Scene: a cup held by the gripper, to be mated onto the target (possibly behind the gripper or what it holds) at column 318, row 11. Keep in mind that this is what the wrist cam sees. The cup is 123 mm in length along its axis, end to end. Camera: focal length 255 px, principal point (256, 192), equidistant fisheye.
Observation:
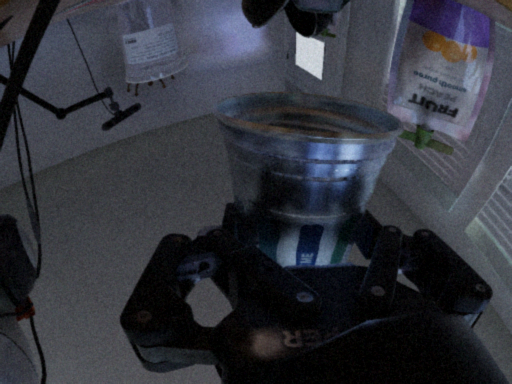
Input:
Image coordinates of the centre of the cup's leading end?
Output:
(309, 105)

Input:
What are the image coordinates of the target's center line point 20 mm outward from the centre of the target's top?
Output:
(316, 53)

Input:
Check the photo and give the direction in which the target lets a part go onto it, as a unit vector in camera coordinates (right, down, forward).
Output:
[-0.04, -0.69, -0.73]

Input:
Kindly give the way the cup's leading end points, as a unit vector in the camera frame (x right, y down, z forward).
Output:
[0.02, -0.86, -0.51]

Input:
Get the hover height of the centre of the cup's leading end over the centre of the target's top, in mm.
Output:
47.4 mm

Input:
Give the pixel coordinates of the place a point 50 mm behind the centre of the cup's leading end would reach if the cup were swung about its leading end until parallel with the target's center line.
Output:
(302, 177)

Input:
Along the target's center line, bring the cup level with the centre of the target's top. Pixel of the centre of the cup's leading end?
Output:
(314, 11)

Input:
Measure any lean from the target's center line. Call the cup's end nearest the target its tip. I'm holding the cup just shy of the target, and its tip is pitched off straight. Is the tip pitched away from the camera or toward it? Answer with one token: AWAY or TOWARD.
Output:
AWAY

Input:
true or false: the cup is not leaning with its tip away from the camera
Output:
false

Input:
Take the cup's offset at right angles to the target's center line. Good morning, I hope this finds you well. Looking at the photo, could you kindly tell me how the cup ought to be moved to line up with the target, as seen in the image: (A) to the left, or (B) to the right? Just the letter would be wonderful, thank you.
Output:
B

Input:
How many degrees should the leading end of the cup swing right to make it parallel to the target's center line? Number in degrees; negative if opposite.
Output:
0

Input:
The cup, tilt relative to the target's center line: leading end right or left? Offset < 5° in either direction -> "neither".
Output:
neither
